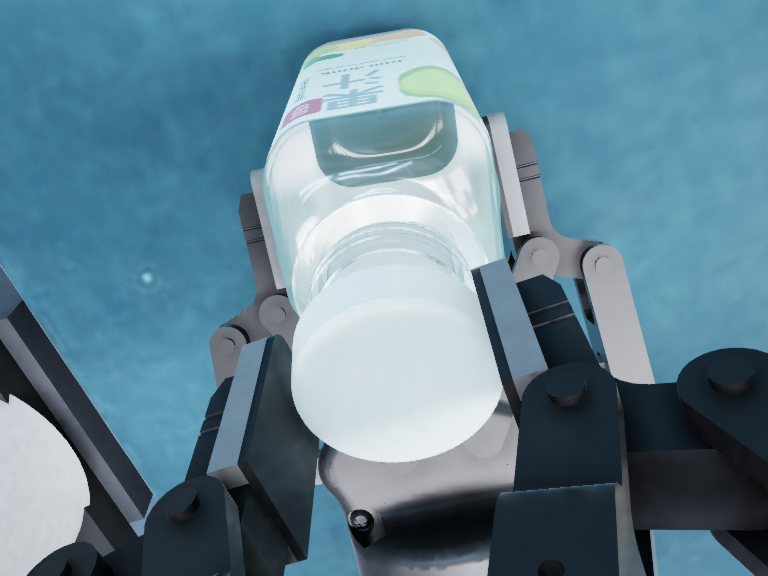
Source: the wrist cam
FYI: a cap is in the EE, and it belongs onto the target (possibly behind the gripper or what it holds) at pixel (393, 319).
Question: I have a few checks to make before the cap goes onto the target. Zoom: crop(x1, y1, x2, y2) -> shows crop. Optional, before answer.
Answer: crop(290, 190, 570, 470)
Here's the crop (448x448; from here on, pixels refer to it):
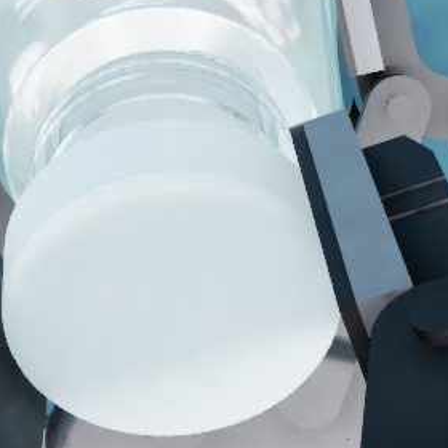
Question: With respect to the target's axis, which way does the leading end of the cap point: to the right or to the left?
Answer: left
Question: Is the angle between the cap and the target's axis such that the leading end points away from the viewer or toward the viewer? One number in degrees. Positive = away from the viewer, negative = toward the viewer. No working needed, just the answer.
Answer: -5.9
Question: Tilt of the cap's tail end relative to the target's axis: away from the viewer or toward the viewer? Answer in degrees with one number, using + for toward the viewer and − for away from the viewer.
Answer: -5.9
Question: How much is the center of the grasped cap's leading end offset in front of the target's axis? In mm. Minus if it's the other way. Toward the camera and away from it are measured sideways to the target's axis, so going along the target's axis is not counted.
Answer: -0.2
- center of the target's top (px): (165, 206)
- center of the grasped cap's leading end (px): (167, 255)
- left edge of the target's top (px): (39, 212)
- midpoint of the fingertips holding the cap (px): (162, 267)
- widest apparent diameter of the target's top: 250 px
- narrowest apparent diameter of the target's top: 214 px
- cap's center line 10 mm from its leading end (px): (172, 310)
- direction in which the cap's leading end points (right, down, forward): [-0.05, -0.55, 0.83]
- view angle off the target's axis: 30.3°
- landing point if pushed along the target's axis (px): (164, 207)
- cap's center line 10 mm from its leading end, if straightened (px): (169, 303)
